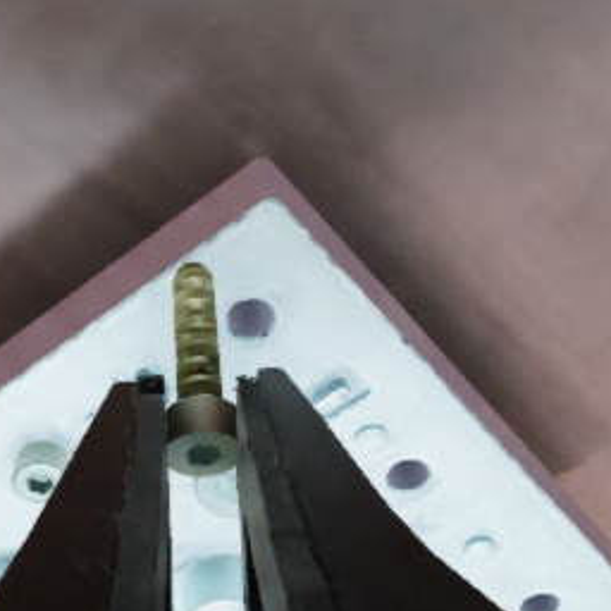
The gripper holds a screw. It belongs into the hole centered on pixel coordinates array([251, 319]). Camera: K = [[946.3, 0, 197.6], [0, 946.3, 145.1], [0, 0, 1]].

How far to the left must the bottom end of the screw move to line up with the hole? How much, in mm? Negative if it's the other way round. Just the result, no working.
-6.8
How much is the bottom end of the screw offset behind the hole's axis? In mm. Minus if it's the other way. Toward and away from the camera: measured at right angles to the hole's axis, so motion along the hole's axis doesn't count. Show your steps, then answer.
Leading end at (192, 271), hole at (251, 319)
Gap along the axis ≈ 11.3 mm
Pushed straight in, it lands at (189, 222)
Its miss has a component of 103.1 px toward the viewer
Scale that way ≈ 6.21 px/mm
Offset = 103.1 / 6.21 = 16.6 mm
Answer: -16.6
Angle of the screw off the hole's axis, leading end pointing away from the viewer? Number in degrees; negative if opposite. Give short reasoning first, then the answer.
Leading end at (192, 271)
20 mm back along its center line: (200, 416)
If it were straight, that would be at (198, 385)
The difference has a component of 34.5 px away from the viewer
At about 7.58 px/mm, that's 34.5 / 7.58 = 4.6 mm
Its rear end leans asin(4.6 / 20) = 13° that way, so its leading end points toward the viewer
Answer: -13
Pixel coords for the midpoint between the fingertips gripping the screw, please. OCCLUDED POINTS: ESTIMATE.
(201, 423)
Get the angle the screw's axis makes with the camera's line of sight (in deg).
48°
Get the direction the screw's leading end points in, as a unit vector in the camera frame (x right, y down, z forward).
[-0.05, -0.64, 0.77]
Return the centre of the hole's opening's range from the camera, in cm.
13.3 cm
